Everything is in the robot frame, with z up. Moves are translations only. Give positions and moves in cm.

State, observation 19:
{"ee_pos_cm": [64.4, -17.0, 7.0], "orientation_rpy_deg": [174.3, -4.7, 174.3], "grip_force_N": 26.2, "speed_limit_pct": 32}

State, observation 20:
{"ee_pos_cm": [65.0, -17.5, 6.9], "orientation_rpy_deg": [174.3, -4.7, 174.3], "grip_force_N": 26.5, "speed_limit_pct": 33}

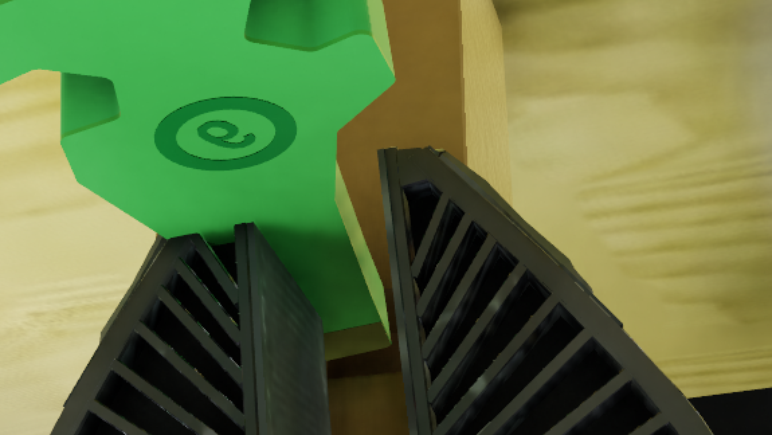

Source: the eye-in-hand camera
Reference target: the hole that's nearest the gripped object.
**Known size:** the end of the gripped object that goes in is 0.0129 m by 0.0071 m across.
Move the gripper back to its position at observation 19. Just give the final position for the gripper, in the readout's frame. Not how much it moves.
[64.4, -17.0, 7.0]
